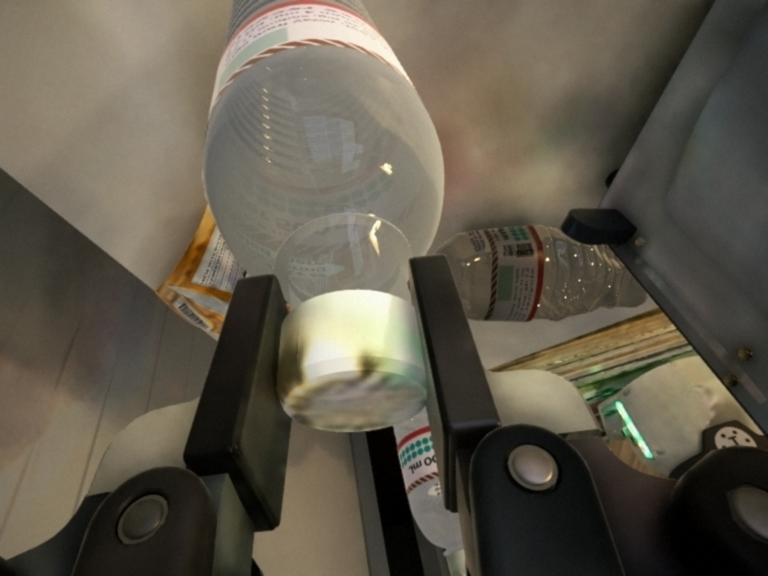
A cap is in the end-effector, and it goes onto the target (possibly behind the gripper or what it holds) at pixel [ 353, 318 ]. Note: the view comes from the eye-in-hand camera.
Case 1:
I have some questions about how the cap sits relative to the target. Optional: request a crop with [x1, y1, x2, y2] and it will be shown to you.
[260, 210, 500, 450]
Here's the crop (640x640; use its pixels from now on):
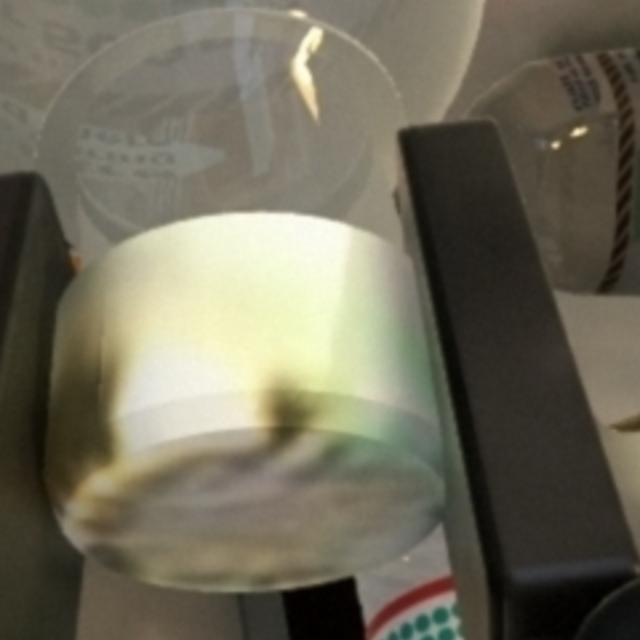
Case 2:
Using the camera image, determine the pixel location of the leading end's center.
(250, 332)
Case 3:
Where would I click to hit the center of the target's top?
(250, 290)
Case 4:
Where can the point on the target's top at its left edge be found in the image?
(84, 321)
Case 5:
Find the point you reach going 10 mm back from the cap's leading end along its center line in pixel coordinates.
(255, 461)
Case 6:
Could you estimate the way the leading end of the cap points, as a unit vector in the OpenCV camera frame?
[-0.08, -0.77, 0.63]
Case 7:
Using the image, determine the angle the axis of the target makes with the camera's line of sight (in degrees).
50
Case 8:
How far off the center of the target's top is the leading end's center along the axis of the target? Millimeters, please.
3.8 mm
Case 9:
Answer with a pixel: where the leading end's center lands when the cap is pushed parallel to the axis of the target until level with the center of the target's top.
(243, 292)
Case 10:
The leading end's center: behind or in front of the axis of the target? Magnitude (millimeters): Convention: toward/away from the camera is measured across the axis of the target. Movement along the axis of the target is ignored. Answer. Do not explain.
0.1 mm behind
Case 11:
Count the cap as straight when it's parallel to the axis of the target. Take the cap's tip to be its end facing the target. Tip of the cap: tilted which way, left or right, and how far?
7° to the right
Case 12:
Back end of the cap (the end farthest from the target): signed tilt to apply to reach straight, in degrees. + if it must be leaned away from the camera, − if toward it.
-4°
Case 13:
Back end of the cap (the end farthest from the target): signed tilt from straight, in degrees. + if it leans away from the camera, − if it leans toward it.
4°
